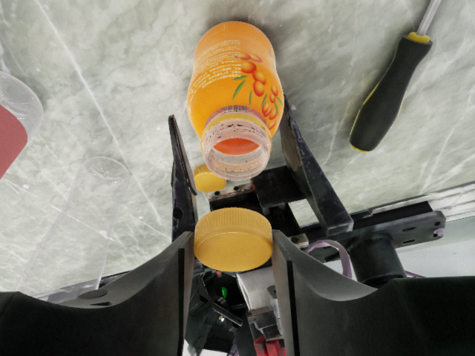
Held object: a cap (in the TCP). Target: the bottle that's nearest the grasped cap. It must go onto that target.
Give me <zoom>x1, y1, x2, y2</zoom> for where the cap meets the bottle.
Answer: <zoom>130, 100, 310, 280</zoom>
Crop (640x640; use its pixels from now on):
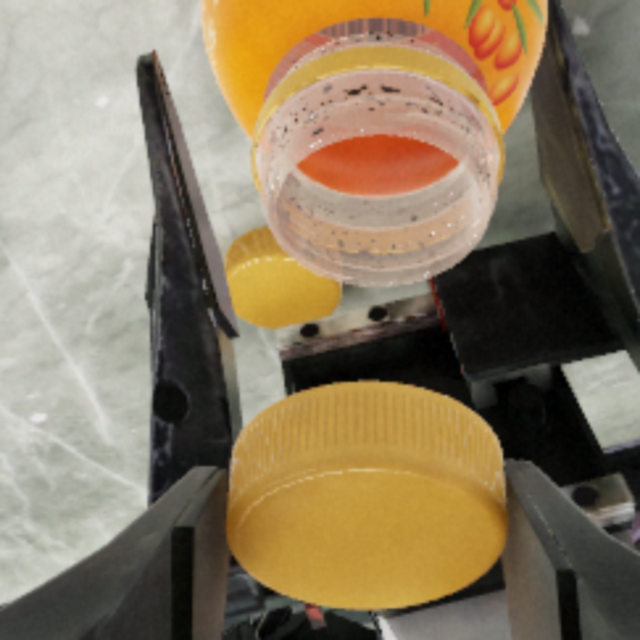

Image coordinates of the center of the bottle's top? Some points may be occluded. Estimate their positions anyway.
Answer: (379, 214)

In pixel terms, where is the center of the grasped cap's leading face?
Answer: (367, 468)

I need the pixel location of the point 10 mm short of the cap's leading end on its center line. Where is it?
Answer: (367, 527)

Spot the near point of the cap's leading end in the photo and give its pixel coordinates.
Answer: (365, 380)

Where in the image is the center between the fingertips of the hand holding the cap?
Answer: (367, 458)

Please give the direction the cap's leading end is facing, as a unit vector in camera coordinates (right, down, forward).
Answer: [-0.01, -0.69, 0.72]

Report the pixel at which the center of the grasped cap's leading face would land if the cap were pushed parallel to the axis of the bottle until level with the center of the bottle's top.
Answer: (365, 309)

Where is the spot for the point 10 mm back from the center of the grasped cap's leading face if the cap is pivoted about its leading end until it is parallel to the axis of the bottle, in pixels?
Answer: (368, 530)

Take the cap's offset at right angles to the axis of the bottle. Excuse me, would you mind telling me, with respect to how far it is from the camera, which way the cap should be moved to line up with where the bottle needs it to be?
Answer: Nearer the camera

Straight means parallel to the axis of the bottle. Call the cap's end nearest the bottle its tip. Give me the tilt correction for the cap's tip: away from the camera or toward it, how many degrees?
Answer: Toward the camera, 5°

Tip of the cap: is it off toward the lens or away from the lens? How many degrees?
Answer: Away from the lens, 5°
